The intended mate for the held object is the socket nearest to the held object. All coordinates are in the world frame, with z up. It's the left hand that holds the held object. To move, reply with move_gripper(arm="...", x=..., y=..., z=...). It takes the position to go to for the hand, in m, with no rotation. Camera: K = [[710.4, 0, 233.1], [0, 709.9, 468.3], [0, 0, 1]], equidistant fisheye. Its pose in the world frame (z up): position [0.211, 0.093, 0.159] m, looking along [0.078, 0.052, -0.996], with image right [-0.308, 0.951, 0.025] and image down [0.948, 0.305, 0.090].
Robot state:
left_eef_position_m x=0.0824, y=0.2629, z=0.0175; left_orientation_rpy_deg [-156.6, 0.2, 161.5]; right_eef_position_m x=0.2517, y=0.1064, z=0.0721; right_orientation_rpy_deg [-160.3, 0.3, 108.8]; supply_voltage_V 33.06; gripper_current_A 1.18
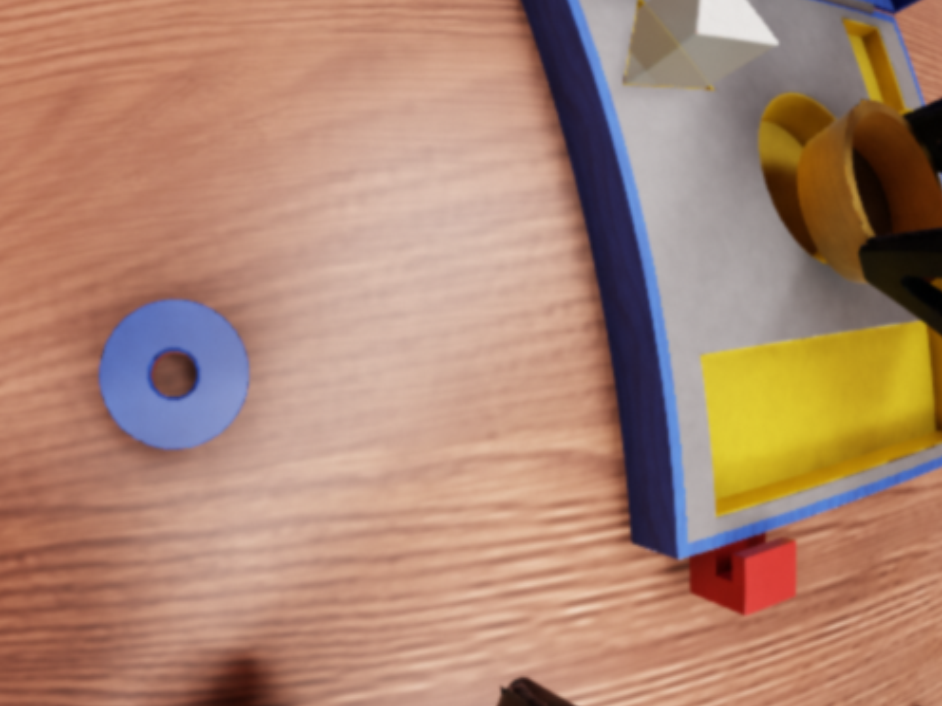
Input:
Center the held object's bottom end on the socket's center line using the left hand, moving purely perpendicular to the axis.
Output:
move_gripper(arm="left", x=0.0759, y=0.2521, z=0.0175)
